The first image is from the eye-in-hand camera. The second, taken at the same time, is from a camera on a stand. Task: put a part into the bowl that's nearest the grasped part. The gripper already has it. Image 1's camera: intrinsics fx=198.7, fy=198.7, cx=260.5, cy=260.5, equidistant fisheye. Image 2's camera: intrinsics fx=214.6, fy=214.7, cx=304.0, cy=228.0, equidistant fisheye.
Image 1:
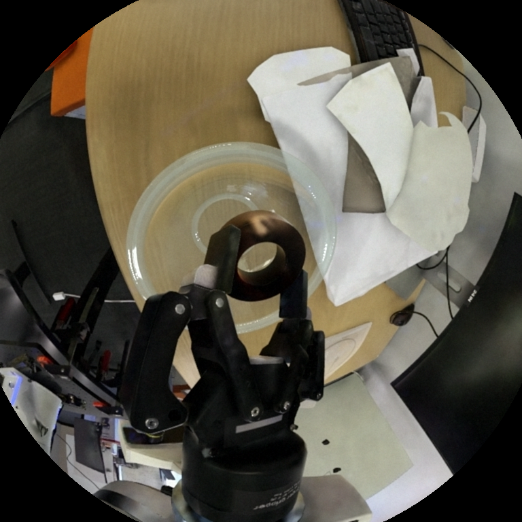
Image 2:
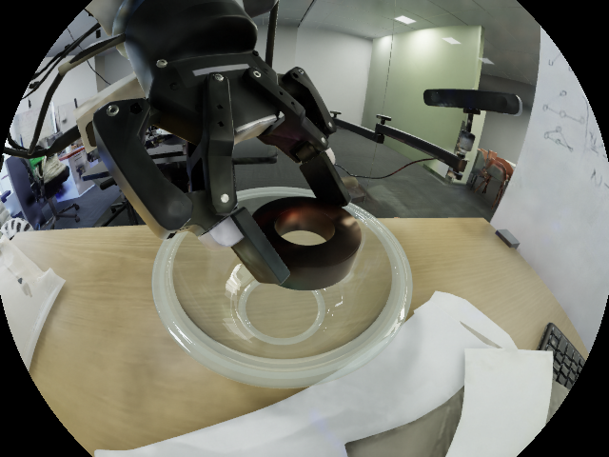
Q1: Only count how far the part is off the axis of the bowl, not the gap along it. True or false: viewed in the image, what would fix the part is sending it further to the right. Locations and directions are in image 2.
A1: False
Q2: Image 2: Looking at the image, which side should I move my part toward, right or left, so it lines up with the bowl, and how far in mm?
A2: Left, 12.9 mm
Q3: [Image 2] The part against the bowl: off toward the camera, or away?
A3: toward the camera
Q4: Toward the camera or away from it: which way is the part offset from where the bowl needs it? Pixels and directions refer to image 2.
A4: Toward
